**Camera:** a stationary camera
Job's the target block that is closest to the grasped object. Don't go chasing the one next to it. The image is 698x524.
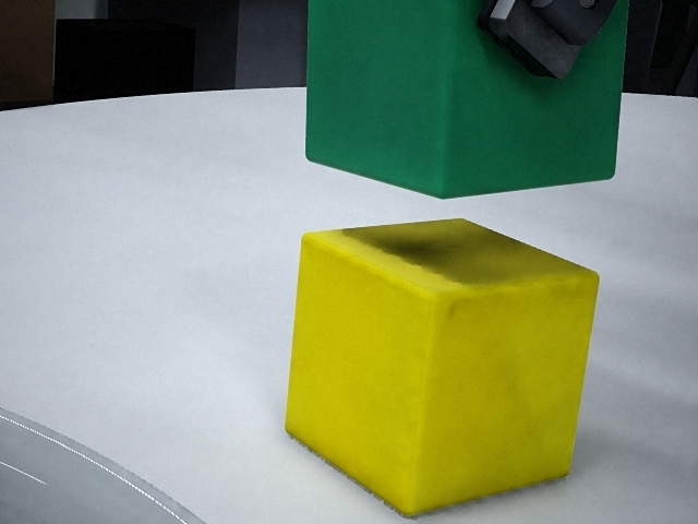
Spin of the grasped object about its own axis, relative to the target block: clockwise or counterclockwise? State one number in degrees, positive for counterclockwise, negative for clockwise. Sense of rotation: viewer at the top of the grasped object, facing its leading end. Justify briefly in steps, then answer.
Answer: Across its leading end, its midline runs from (366, 180) to (539, 162)
Matched to the target block, that would run from (367, 180) to (538, 162)
So it's rolled about 0°
Answer: 0
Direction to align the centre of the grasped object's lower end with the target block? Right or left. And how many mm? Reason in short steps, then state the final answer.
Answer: Leading end at (457, 171), target block at (449, 251)
Gap along the axis ≈ 18.3 mm
Pushed straight on, it lands at (447, 250)
Its miss has a component of 1.9 px left
Scale that way ≈ 4.45 px/mm
Offset = 1.9 / 4.45 = 0.4 mm
Answer: Right, 0.4 mm
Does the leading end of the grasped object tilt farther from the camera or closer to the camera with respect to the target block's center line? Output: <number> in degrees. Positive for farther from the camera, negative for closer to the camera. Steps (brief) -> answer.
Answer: Leading end at (457, 171)
30 mm back along its center line: (464, 34)
If it were straight, that would be at (473, 35)
The difference has a component of 0.4 px farther from the camera
At about 0.5 px/mm, that's 0.4 / 0.5 = 0.8 mm
Its top leans asin(0.8 / 30) = 2° that way, so its leading end points closer to the camera
Answer: -2
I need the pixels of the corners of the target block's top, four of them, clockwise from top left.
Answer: (298, 230), (462, 215), (604, 272), (432, 295)
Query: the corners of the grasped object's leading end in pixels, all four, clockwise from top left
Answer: (301, 161), (469, 146), (618, 181), (441, 202)
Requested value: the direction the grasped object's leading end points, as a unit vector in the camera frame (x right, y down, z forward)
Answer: [-0.03, 0.97, 0.25]
